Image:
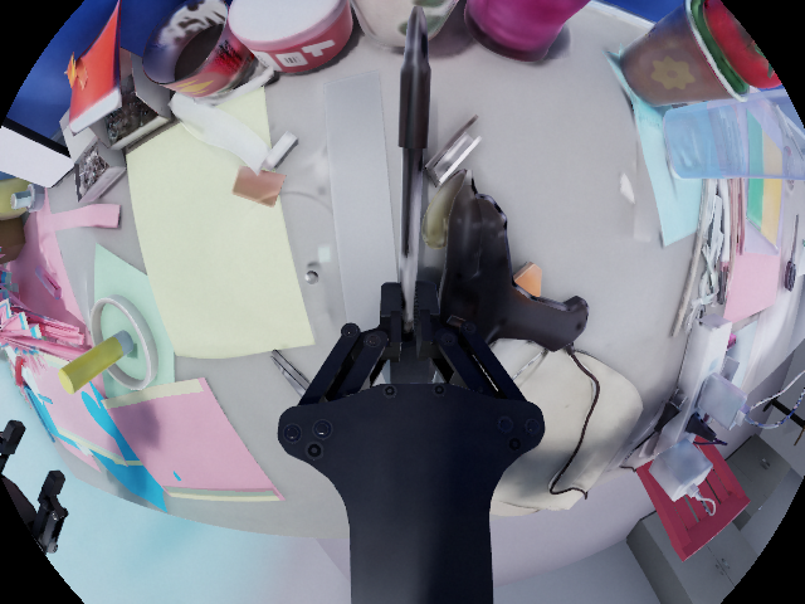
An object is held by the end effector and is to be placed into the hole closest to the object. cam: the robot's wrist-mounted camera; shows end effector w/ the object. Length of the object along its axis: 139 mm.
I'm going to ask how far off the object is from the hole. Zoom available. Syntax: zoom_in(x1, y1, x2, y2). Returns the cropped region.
zoom_in(320, 250, 450, 380)
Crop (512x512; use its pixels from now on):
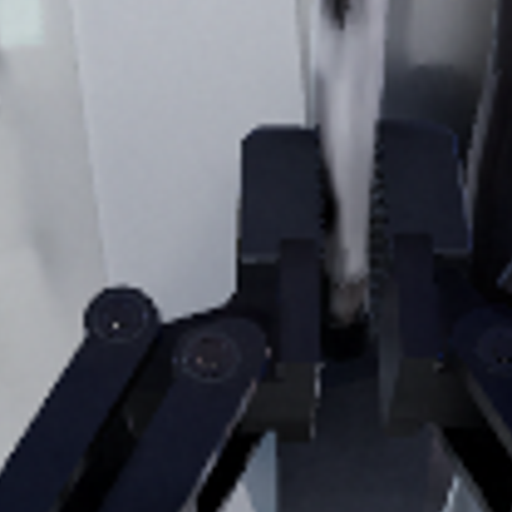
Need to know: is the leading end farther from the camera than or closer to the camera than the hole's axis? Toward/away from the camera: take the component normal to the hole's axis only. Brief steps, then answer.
Leading end at (337, 311), hole at (340, 337)
Gap along the axis ≈ 7.6 mm
Pushed straight in, it lands at (335, 353)
Its miss has a component of 16.1 px closer to the camera
Scale that way ≈ 5.36 px/mm
Offset = 16.1 / 5.36 = 3.0 mm
Answer: Closer
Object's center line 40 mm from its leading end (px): (348, 34)
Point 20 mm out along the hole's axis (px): (344, 220)
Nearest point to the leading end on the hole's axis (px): (341, 295)
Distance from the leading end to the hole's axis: 3.0 mm
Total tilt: 0 degrees
